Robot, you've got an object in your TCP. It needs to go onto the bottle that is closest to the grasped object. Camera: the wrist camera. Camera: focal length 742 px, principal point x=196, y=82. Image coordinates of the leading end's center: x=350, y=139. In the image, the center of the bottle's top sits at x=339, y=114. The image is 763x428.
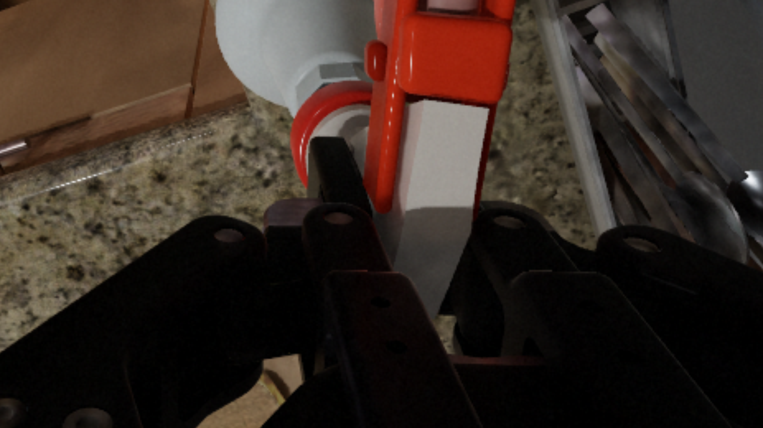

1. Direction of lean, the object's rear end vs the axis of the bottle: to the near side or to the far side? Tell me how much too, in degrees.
14° to the near side

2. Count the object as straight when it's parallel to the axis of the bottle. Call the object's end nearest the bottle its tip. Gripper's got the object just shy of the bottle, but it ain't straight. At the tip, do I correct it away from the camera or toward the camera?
Toward

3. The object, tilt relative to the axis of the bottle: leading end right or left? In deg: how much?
4° left

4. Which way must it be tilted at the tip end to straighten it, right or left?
right

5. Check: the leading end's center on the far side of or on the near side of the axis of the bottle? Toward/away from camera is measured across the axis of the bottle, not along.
near side

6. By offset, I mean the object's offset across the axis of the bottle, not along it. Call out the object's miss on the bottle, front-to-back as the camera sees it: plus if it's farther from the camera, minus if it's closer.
-7.7 mm
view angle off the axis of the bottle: 28°
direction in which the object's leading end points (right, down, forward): [0.06, -0.18, 0.98]
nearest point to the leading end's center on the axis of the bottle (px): x=351, y=163
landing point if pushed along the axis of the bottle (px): x=338, y=92
